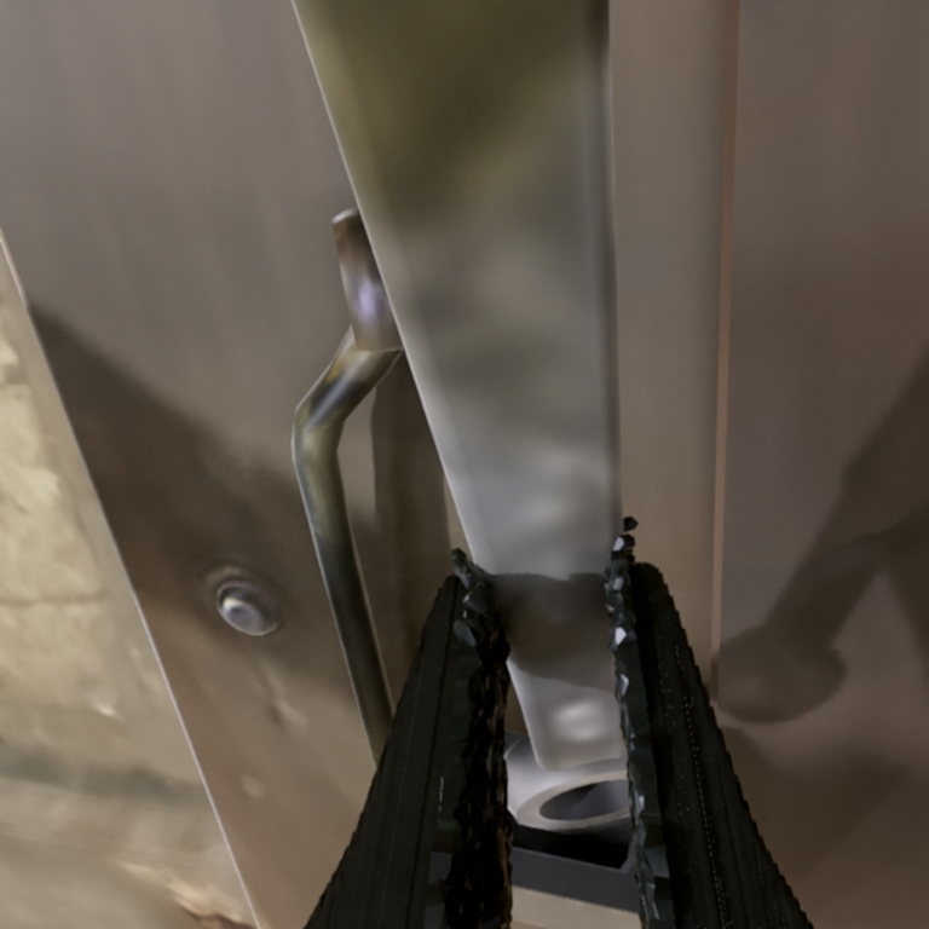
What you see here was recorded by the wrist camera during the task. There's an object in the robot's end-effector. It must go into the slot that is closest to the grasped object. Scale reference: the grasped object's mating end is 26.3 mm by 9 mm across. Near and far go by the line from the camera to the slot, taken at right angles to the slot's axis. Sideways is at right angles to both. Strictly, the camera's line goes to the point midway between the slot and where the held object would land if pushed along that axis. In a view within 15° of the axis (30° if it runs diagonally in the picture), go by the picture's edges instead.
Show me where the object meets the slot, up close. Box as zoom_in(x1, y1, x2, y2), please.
zoom_in(370, 419, 880, 929)
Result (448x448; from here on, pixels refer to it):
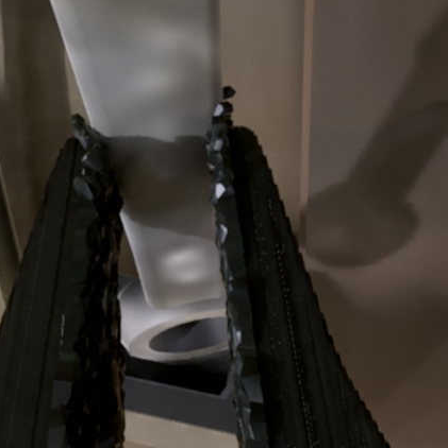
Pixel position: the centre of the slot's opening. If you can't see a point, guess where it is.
[162, 358]
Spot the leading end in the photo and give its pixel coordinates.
[195, 332]
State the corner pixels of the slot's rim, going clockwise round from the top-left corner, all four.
[104, 322], [232, 347], [224, 396], [93, 369]
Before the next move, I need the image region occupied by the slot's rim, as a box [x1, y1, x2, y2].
[93, 322, 232, 396]
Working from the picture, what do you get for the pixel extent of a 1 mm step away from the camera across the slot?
5.0
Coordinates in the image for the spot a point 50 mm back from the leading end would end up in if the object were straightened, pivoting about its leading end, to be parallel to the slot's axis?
[156, 236]
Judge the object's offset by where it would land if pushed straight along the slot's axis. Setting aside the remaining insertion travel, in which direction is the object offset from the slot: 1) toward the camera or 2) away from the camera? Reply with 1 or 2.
1
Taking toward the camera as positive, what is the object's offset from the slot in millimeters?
4 mm
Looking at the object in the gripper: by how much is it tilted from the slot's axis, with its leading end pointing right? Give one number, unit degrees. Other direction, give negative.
-3
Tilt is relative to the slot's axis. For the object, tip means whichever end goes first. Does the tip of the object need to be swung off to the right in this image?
Yes.
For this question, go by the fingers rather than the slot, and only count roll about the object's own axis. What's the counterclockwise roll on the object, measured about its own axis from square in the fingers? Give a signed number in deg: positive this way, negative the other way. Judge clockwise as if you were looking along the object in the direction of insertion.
+11
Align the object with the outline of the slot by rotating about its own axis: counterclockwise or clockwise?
clockwise
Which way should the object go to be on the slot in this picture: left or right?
left
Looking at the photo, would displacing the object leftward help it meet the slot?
Yes
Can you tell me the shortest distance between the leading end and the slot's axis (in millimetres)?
9 mm
